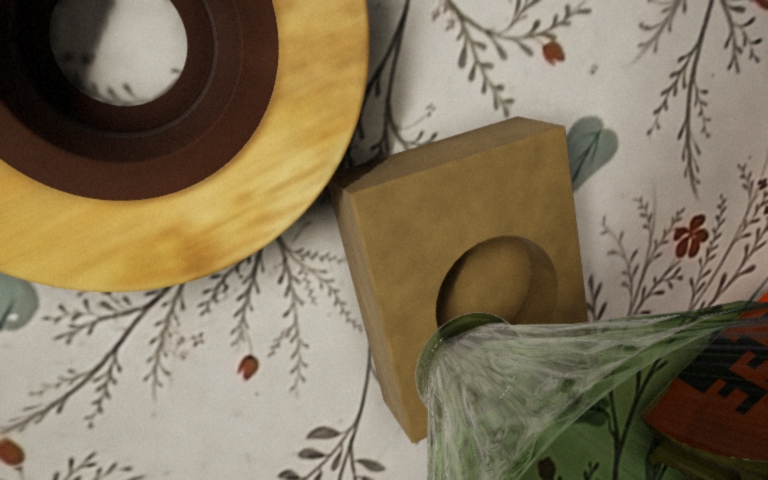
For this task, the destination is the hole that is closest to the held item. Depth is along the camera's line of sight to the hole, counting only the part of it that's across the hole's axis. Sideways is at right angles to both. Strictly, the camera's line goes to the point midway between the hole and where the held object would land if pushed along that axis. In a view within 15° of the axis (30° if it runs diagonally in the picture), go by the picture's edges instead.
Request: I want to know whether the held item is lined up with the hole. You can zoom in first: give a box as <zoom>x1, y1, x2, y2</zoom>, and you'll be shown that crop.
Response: <zoom>240, 60, 660, 480</zoom>
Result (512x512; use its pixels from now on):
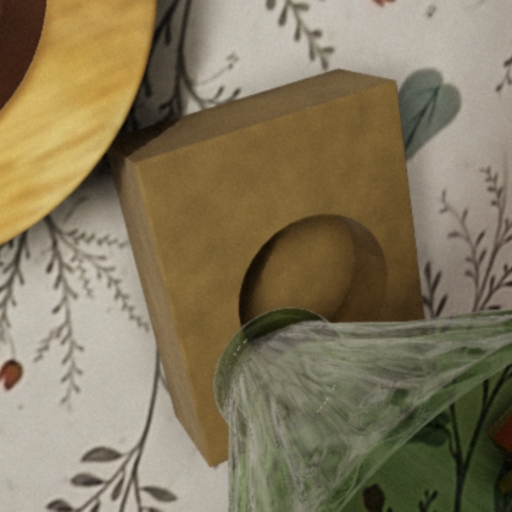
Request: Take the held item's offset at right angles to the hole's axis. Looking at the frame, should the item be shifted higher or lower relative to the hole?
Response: Higher
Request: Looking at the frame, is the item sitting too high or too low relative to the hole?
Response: Too low
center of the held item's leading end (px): (278, 372)
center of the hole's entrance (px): (315, 294)
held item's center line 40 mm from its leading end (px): (385, 480)
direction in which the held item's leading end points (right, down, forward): [-0.33, -0.27, 0.91]
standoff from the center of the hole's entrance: 5.3 mm
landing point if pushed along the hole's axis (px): (267, 361)
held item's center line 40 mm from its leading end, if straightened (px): (386, 481)
